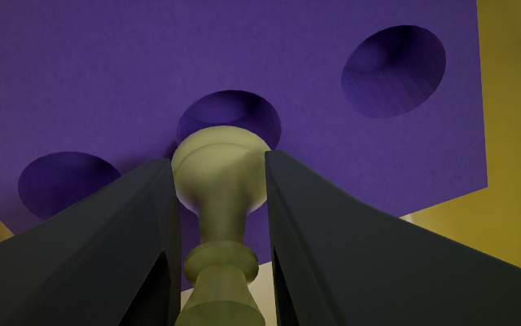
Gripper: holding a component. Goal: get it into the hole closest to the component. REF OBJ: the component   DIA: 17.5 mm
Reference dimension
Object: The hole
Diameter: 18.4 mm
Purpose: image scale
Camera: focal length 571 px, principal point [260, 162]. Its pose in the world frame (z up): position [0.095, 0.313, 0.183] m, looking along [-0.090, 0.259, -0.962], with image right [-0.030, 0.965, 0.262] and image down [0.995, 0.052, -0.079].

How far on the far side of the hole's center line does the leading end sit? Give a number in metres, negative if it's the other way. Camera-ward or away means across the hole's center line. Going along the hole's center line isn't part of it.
0.0016
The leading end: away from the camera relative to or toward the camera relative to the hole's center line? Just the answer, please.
away
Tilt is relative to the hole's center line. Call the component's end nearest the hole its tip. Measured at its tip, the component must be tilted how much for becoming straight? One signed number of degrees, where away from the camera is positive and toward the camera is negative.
-2°
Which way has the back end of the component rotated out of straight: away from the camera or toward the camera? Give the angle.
Toward the camera, 2°
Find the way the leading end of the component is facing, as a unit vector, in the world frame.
[-0.71, 0.11, -0.70]
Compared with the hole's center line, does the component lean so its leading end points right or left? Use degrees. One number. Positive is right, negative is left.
6
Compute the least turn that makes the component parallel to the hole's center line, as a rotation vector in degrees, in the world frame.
[-4, 0, 4]
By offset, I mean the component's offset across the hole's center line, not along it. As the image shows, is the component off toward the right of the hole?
No
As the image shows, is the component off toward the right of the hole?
No
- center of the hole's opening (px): [229, 134]
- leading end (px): [223, 165]
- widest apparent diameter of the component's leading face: 104 px
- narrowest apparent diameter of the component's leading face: 78 px
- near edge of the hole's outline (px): [221, 90]
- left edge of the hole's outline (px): [176, 144]
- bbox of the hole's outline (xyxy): [176, 90, 281, 173]
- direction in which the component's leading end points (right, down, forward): [-0.06, -0.64, 0.76]
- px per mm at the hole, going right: 5.7
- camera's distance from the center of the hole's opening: 10.0 cm
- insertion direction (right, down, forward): [-0.16, -0.65, 0.74]
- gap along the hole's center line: 0.0059 m
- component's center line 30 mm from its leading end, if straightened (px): [250, 316]
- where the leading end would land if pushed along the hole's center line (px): [219, 143]
